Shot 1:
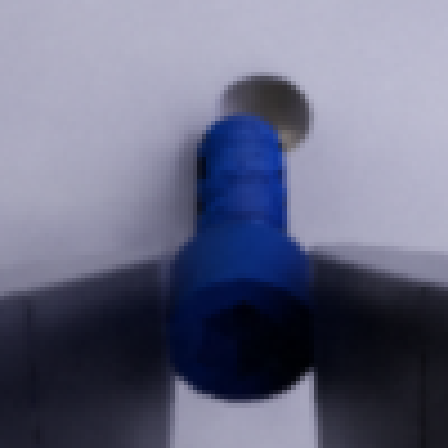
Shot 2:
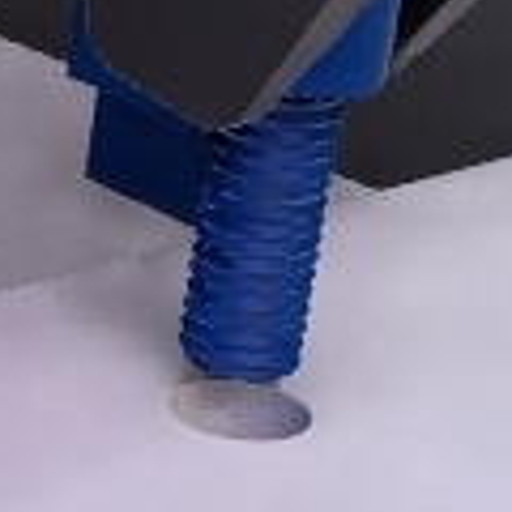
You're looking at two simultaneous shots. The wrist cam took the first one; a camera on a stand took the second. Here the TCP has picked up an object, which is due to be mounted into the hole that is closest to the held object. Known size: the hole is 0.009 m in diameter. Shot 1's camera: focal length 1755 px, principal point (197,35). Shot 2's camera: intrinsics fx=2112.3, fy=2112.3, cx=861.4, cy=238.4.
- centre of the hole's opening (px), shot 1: (262,118)
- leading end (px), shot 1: (240,151)
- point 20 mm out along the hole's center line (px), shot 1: (262,240)
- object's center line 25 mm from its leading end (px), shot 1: (241,315)
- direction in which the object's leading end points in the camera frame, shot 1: [0.02, -0.47, 0.88]
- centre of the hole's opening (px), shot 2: (241,408)
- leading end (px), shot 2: (239,354)
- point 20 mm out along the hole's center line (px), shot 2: (289,126)
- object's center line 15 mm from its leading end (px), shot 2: (272,146)
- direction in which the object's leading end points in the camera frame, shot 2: [-0.24, 0.92, 0.31]
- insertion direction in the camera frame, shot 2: [-0.24, 0.92, 0.30]
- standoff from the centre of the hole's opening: 2.6 mm
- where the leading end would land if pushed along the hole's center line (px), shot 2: (233,389)
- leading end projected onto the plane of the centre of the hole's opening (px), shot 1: (241,137)
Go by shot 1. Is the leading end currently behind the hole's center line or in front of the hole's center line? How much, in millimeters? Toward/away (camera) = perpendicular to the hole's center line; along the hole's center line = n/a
behind, 2.1 mm
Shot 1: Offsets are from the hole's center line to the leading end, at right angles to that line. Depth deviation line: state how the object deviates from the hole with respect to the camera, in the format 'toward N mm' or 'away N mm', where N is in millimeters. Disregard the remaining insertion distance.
away 2.1 mm
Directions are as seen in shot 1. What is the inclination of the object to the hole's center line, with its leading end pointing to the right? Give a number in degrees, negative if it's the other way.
-1
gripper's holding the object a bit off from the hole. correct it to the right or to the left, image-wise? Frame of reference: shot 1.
to the right
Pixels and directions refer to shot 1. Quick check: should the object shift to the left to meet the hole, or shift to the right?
It should shift to the right.
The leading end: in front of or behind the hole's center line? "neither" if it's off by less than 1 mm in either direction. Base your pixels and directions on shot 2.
behind
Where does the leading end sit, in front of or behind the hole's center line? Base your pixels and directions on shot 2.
behind
